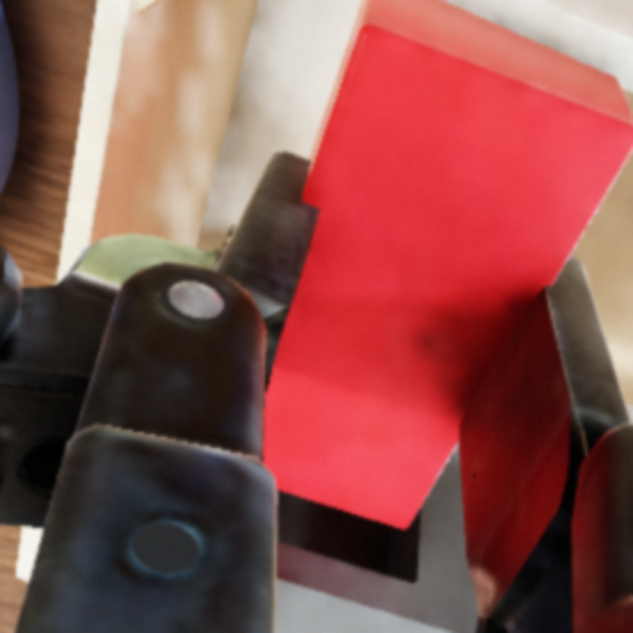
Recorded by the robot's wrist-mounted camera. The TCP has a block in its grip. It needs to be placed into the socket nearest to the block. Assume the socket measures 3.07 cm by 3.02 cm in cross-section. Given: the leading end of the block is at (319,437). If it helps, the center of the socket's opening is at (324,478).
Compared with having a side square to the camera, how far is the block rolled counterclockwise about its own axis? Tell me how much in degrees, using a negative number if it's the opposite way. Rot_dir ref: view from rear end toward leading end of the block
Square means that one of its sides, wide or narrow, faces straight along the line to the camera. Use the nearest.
10
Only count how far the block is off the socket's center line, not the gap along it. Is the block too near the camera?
No
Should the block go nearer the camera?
Yes
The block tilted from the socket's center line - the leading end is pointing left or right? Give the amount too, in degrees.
1° left
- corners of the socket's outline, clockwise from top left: (244,386), (424,445), (417,585), (204,518)
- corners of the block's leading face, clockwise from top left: (242,352), (412,409), (407,533), (208,470)
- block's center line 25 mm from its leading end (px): (380,300)
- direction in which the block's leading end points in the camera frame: [-0.30, 0.68, 0.66]
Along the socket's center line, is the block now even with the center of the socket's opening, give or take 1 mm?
no
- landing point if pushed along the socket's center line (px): (311,454)
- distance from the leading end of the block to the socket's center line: 5.0 mm
